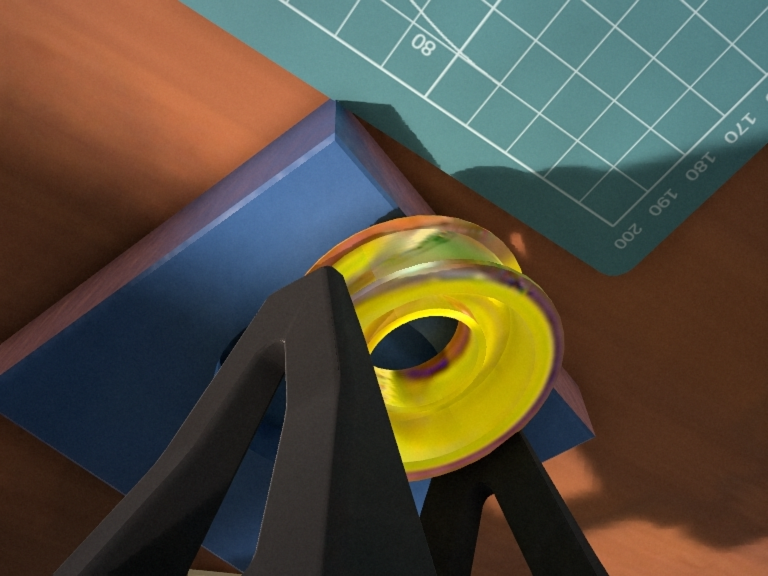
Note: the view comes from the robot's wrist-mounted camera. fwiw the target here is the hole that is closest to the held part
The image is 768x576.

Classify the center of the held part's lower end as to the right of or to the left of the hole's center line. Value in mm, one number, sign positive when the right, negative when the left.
15.6

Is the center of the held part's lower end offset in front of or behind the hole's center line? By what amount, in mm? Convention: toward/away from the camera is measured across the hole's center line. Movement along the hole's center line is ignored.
in front, 25.0 mm

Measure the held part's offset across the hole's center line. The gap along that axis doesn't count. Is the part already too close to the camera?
Yes

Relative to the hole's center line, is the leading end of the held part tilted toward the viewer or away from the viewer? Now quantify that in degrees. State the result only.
0°

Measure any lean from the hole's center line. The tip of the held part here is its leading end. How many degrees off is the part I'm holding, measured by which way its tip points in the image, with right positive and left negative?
-13°
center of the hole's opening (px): [331, 394]
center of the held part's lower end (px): [406, 327]
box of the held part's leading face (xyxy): [280, 215, 525, 420]
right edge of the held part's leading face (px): [524, 306]
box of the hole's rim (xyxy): [213, 302, 447, 472]
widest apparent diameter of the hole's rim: 235 px
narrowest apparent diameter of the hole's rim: 170 px
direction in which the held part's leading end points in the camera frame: [-0.26, -0.56, 0.78]
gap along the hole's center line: 7.9 mm
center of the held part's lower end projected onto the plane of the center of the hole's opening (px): [404, 301]
